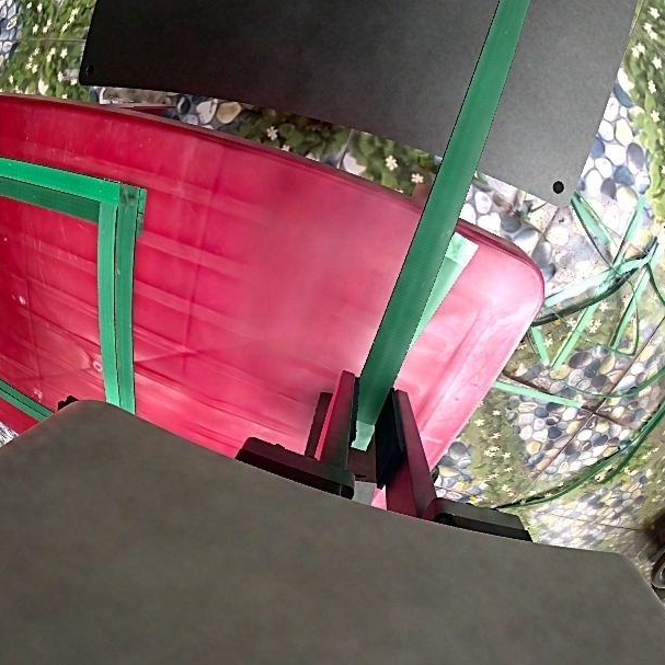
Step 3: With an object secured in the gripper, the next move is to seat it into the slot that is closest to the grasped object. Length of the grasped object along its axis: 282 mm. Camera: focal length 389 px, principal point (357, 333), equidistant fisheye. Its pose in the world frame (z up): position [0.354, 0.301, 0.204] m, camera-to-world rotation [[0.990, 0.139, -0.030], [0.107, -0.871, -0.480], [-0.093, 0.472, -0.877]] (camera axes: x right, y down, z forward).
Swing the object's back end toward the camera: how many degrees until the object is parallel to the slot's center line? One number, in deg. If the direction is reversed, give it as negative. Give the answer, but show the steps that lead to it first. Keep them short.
If it were straight, the object would be seen about 45° from end-on
It's seen about 64° from end-on
Its back end leans 64 - 45 = 19° away from the camera, so its leading end points toward the camera
Final answer: +19
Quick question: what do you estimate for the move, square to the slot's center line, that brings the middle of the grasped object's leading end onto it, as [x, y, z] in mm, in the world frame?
[2.2, 0.0, -3.6]
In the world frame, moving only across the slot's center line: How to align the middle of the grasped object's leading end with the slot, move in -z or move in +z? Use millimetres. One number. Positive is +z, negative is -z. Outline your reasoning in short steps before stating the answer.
Move right ≈ 2.2 mm, along [1.00, 0.00, 0.00]
Move away from the camera ≈ 3.6 mm, along [0.00, 0.00, -1.00]
z: 2.2 × 0.0 + 3.6 × -1.0 = -3.6 mm
Final answer: -3.6
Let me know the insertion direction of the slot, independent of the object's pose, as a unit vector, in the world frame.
[0.00, -1.00, 0.00]
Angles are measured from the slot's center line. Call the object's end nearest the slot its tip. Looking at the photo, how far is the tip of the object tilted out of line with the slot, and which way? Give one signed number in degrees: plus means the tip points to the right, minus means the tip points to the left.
-13°
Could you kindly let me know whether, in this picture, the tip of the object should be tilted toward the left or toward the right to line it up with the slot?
The tip should be tilted toward the right.
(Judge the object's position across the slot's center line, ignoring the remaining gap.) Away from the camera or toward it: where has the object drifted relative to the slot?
Toward it
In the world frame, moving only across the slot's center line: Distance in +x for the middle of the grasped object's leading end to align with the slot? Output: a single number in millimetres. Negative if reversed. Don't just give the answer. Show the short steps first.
Move right ≈ 2.2 mm, along [1.00, 0.00, 0.00]
Move away from the camera ≈ 3.6 mm, along [0.00, 0.00, -1.00]
x: 2.2 × 1.0 + 3.6 × 0.0 = 2.2 mm
Final answer: +2.2
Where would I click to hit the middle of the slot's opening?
(350, 475)
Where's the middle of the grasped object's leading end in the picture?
(350, 445)
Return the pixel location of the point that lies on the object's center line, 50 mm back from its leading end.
(389, 350)
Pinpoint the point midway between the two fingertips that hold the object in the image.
(368, 399)
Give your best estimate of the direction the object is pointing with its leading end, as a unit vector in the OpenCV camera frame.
[-0.35, 0.92, 0.18]
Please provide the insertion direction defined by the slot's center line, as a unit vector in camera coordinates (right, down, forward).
[-0.11, 0.87, 0.48]
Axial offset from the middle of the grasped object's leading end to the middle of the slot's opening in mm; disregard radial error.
25.6 mm
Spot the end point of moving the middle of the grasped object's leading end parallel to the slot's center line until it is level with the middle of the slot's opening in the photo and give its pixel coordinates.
(345, 479)
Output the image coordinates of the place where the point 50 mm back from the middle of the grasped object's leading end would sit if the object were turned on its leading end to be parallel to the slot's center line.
(362, 358)
